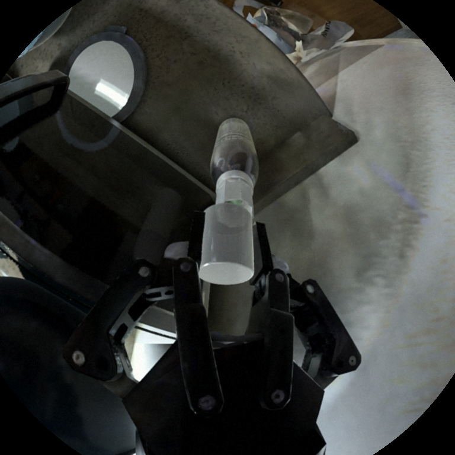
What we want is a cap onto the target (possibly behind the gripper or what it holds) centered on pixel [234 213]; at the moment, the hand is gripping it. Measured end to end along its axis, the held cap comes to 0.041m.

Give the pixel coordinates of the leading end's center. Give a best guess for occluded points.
(226, 220)

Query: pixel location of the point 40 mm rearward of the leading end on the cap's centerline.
(225, 274)

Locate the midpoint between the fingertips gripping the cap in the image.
(226, 226)

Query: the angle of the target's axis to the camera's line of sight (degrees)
41°

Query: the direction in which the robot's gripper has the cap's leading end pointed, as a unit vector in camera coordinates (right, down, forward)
[0.02, -0.79, 0.61]

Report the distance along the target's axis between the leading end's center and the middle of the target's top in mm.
9.2 mm

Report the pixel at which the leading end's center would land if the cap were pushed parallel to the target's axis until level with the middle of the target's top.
(226, 212)

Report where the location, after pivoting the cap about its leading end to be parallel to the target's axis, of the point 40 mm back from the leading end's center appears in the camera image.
(224, 270)

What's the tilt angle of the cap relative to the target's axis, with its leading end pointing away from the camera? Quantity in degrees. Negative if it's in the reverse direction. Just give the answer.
-7

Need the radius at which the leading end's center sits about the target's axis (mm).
6.0 mm
